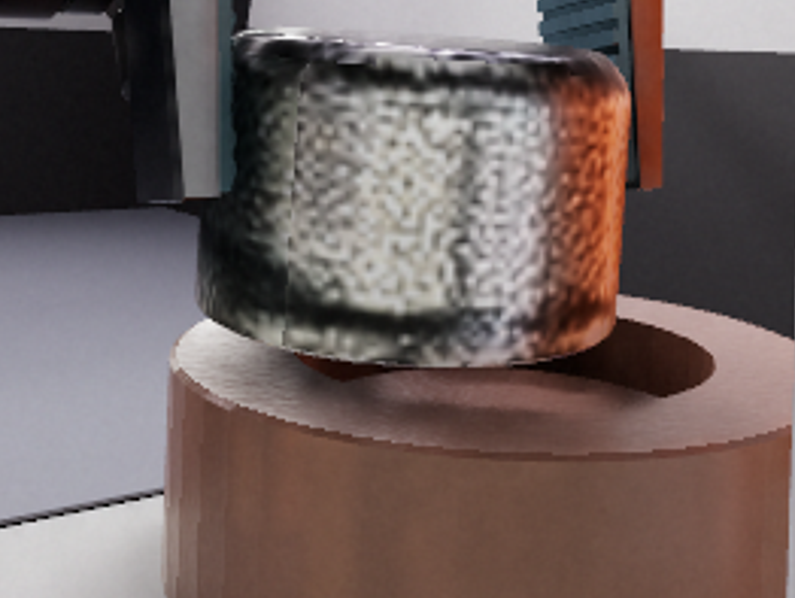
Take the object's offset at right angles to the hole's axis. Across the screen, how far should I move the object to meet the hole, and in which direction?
15.2 mm to the right
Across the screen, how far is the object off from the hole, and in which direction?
15.2 mm to the left
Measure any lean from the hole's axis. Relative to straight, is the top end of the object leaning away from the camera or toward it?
It leans 2 degrees toward the camera.
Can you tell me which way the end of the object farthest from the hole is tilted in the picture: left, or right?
Right
